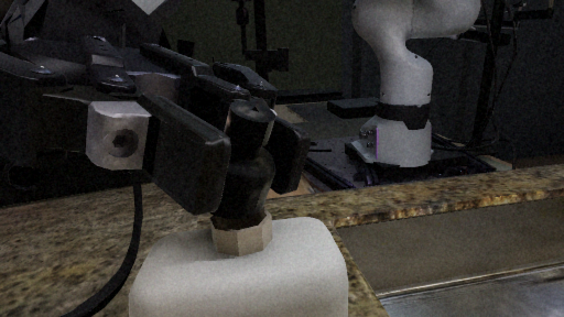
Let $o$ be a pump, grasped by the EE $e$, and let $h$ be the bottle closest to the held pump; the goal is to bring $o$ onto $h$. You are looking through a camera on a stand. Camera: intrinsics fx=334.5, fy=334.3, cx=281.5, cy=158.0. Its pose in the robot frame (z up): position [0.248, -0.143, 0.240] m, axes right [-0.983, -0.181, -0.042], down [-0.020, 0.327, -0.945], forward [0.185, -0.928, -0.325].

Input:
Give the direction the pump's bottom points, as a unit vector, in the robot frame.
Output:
[0.37, -0.12, -0.92]

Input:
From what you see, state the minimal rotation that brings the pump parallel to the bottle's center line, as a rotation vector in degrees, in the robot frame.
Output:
[7, 22, 0]

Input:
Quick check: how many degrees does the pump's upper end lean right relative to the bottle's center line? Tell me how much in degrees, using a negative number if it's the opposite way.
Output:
17

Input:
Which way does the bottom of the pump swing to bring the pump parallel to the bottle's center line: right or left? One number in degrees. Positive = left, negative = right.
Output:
-17

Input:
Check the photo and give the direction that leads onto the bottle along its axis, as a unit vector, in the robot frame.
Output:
[0.00, 0.00, -1.00]

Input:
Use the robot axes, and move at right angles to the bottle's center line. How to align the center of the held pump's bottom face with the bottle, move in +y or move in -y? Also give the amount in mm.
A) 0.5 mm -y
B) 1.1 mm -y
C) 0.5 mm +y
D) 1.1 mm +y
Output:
D

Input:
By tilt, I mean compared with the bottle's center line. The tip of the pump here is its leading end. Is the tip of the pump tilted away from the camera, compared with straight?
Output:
Yes

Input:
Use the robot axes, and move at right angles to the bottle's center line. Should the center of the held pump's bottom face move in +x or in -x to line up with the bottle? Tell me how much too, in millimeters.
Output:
3.5 mm -x

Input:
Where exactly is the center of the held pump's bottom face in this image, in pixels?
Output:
[229, 194]

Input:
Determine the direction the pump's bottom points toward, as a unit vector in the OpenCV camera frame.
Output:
[-0.30, 0.82, 0.48]

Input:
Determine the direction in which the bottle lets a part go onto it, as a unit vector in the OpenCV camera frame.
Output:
[0.04, 0.94, 0.32]

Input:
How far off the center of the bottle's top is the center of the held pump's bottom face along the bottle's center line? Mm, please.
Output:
7.0 mm

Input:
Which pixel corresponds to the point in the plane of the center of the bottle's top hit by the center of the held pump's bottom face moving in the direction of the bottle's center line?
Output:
[231, 214]

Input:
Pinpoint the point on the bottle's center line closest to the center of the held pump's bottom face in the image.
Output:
[238, 196]

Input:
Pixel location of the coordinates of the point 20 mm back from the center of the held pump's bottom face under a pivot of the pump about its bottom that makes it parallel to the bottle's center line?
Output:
[223, 135]
